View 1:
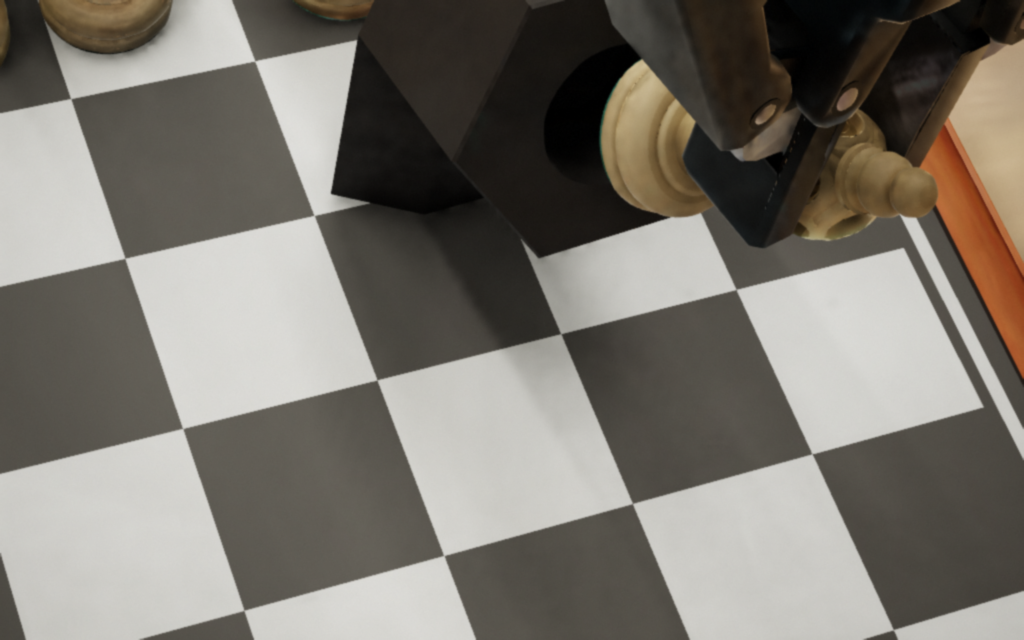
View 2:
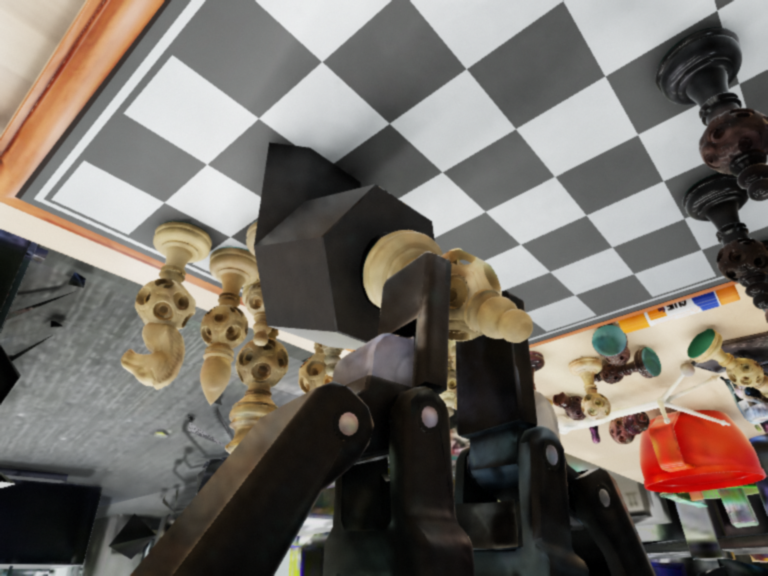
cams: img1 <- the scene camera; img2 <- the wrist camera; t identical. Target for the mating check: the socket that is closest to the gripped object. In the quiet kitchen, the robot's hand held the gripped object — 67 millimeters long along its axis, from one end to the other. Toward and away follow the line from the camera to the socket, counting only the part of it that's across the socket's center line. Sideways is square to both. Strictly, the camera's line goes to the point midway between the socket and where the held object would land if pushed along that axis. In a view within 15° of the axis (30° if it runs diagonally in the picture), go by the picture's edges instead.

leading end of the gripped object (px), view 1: [658, 131]
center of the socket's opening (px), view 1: [616, 114]
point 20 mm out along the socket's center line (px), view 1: [668, 175]
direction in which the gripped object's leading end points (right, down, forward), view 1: [-0.58, -0.22, 0.79]
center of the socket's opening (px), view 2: [389, 271]
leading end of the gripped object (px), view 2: [399, 270]
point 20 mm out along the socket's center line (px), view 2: [430, 269]
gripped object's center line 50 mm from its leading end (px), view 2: [480, 306]
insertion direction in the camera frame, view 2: [-0.68, 0.01, 0.73]
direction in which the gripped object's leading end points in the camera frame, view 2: [-0.38, -0.22, 0.90]
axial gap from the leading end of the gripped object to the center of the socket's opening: 0.0092 m
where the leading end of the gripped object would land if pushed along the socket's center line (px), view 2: [381, 271]
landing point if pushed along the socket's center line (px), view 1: [635, 103]
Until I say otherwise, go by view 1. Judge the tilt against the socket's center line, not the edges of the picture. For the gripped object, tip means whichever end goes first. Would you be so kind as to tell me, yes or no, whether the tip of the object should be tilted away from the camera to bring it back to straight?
No
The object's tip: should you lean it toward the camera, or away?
toward
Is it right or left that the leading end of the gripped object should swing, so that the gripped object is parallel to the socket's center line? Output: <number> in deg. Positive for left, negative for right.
-21.7
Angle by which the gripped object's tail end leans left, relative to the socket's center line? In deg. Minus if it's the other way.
-21.7
